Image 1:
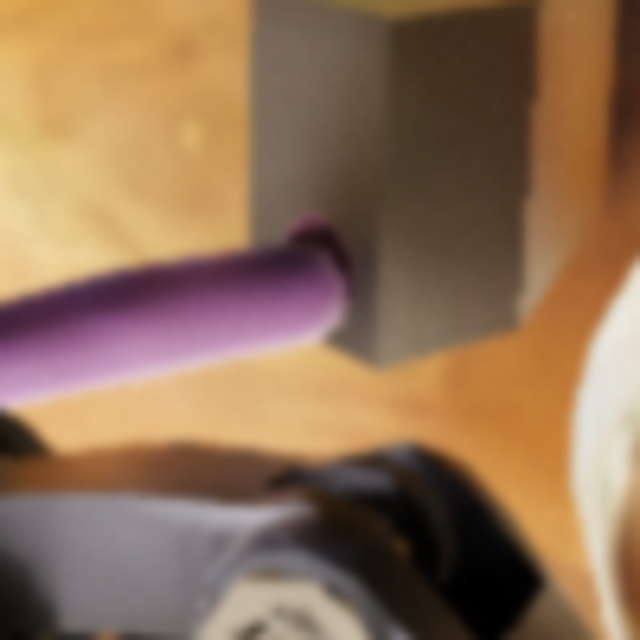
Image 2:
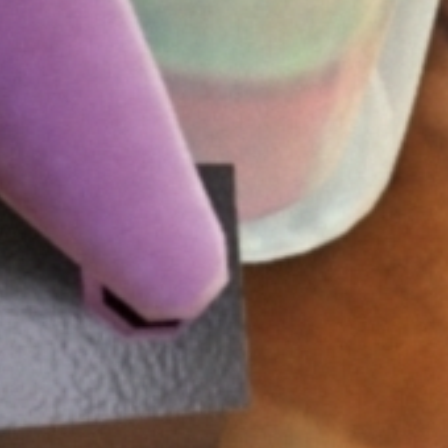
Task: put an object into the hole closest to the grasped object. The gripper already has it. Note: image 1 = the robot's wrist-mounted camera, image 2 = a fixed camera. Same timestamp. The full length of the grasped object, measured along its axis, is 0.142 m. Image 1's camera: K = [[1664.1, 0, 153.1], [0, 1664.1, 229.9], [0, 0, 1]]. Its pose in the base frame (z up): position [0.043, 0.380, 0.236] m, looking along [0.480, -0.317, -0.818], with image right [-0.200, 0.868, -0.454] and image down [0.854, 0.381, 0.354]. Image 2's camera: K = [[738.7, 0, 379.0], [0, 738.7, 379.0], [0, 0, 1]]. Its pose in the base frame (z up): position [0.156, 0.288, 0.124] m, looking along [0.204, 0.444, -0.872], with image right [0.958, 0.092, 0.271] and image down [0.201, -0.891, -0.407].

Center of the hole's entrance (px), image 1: [318, 266]
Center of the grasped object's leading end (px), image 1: [306, 292]
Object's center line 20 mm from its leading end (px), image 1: [204, 310]
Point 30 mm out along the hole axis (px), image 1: [121, 314]
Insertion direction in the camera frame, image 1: [0.84, -0.18, 0.51]
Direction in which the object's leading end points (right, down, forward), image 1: [0.67, -0.08, 0.73]
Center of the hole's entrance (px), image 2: [145, 276]
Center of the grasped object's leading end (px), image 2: [168, 263]
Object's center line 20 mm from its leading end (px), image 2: [118, 193]
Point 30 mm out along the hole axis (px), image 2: [126, 264]
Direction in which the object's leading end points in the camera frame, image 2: [-0.08, 0.12, 0.99]
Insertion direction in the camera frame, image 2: [-0.26, -0.11, 0.96]
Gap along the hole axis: 2.9 mm
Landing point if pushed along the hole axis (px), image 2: [169, 264]
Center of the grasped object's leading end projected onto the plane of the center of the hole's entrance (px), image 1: [323, 287]

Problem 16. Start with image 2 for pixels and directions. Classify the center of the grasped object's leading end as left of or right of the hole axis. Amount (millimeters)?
2.5 mm right

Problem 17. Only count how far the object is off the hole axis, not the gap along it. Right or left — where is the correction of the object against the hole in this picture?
Left

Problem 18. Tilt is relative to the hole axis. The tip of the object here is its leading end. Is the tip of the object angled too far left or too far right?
Too far right

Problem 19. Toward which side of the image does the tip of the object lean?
Right

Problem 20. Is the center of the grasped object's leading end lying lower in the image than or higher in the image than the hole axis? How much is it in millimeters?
1.2 mm higher

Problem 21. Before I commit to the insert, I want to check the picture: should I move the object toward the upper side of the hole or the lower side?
Move it toward the lower side in the picture.

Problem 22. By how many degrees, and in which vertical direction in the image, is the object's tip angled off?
13.4° down

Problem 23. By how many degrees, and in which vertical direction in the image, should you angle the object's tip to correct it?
13.4° up

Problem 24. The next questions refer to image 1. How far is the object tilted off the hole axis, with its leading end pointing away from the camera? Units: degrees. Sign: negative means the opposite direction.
16.6

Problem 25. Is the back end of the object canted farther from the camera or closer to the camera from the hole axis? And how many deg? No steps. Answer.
16.6 degrees closer
